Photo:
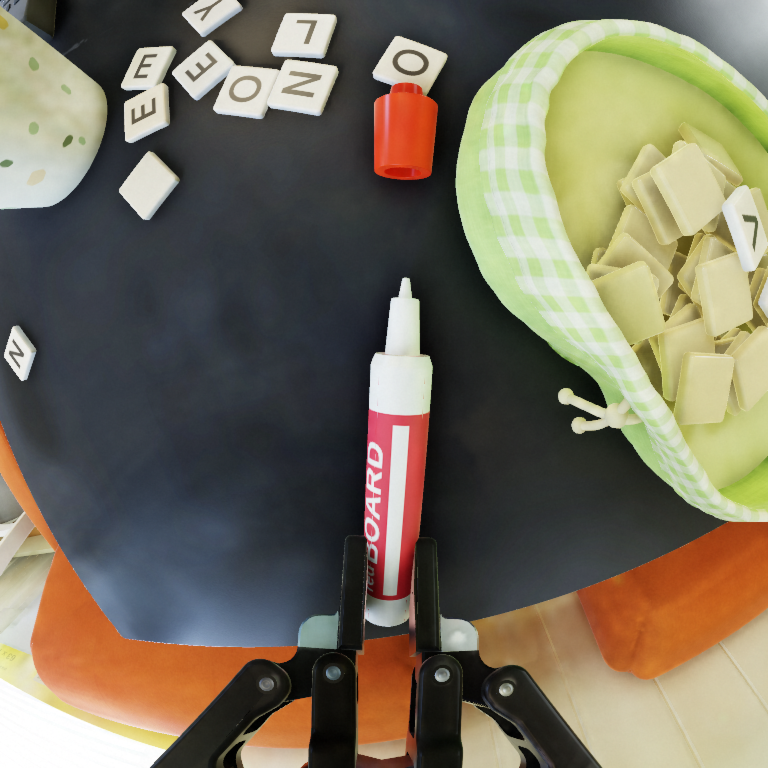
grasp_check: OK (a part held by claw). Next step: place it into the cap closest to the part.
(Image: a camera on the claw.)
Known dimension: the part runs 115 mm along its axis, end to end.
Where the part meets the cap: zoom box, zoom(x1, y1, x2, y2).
zoom(260, 90, 590, 420)
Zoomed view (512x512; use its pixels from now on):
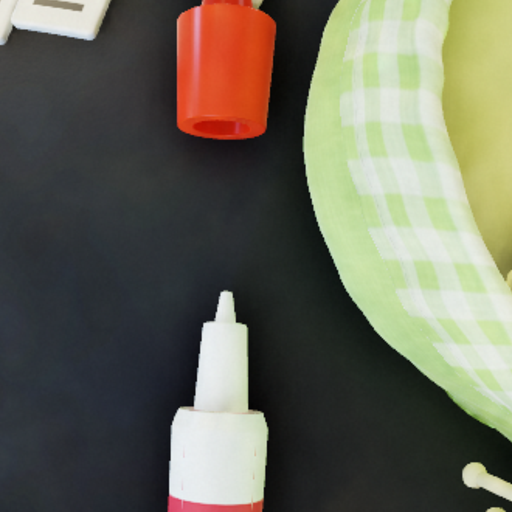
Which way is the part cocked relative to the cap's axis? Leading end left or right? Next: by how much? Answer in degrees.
0.2° left
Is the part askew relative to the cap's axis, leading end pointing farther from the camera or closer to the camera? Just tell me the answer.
farther
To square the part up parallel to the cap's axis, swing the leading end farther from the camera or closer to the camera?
closer
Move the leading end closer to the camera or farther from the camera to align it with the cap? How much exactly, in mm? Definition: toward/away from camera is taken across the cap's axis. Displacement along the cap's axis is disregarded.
2 mm closer
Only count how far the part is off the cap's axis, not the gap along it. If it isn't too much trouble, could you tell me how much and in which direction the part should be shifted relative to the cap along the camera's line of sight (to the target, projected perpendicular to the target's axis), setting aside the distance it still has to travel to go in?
2 mm toward the camera
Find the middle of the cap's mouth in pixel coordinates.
(221, 128)
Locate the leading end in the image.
(226, 291)
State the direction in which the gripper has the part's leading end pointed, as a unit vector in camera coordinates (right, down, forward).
[0.05, -0.99, -0.14]
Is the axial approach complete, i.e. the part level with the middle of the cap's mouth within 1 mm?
no
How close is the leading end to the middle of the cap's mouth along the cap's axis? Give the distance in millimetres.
31 mm
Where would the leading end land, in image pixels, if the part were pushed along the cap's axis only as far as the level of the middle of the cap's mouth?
(234, 132)
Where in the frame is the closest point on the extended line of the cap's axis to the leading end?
(213, 290)
